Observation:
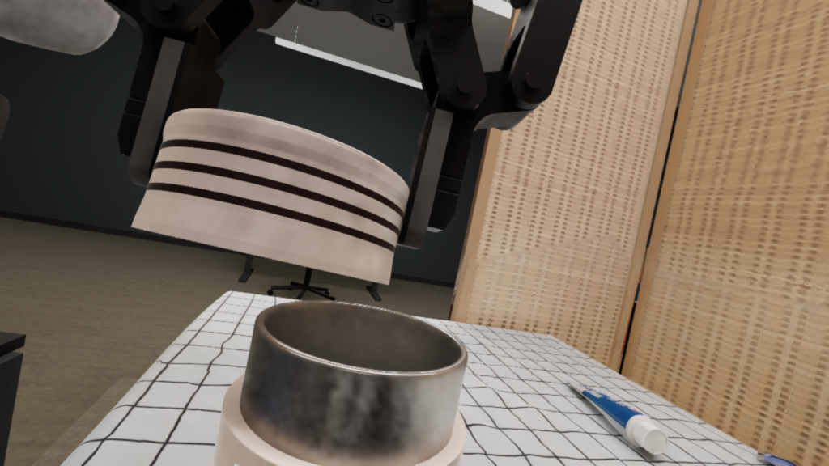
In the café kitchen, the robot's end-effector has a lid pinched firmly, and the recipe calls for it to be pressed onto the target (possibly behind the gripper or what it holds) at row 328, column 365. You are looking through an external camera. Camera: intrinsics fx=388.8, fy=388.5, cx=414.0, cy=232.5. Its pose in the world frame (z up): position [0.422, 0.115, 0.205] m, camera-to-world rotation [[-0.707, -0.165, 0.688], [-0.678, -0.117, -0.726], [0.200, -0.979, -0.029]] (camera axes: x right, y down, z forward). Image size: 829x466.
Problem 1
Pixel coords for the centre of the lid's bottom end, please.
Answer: [272, 258]
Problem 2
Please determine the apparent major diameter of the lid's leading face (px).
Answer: 262 px
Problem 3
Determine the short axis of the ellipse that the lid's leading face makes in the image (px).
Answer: 2 px
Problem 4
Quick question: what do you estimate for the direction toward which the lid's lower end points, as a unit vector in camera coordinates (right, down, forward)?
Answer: [-0.22, 0.97, -0.14]
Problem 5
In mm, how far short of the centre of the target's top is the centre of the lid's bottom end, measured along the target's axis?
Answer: 13 mm
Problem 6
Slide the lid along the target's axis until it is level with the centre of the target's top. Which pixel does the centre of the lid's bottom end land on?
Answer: [263, 307]
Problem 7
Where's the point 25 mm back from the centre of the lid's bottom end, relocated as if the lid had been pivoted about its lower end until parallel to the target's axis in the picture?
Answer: [290, 166]
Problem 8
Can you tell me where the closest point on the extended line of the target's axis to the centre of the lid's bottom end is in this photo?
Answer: [375, 280]
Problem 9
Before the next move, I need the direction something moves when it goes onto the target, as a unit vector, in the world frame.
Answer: [0.00, 0.00, -1.00]
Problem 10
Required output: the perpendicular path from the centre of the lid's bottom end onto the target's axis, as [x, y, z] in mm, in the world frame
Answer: [-20.8, -18.7, 0.0]
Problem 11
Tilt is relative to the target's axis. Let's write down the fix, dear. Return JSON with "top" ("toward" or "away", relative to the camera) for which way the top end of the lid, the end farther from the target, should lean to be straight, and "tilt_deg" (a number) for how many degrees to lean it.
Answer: {"top": "toward", "tilt_deg": 9}
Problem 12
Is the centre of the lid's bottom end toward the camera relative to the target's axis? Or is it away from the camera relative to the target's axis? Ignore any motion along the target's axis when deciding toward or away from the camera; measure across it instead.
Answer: Away
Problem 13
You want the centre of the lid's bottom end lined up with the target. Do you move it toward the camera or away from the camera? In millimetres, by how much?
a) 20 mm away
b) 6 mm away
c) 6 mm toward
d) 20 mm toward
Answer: c
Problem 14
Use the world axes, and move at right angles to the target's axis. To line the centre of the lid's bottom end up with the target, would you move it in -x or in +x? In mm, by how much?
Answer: -x, 21 mm
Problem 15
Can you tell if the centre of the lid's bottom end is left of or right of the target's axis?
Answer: Left
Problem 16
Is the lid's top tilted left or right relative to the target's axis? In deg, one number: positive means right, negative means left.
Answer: 3
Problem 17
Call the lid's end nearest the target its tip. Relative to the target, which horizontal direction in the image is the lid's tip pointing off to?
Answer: Left
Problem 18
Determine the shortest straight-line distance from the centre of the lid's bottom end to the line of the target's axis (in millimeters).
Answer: 28 mm
